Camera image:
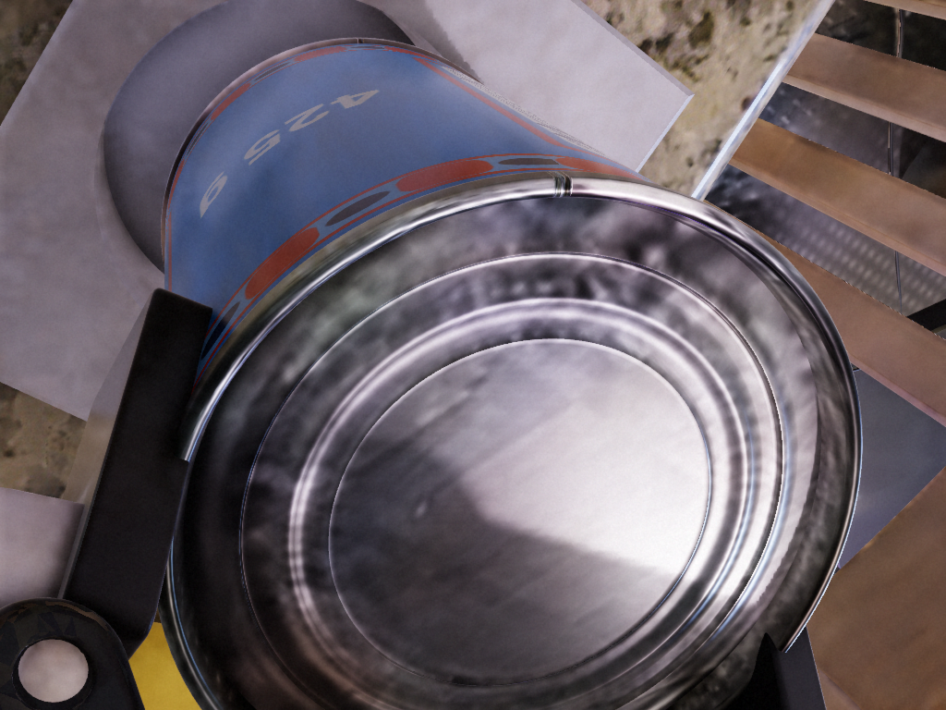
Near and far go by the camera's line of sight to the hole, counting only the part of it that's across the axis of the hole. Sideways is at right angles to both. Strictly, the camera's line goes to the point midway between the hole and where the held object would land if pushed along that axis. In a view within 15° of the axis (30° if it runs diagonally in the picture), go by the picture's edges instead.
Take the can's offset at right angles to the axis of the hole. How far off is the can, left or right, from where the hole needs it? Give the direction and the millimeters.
6.7 mm right
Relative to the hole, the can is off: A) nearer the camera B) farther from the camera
B
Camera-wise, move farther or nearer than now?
Nearer
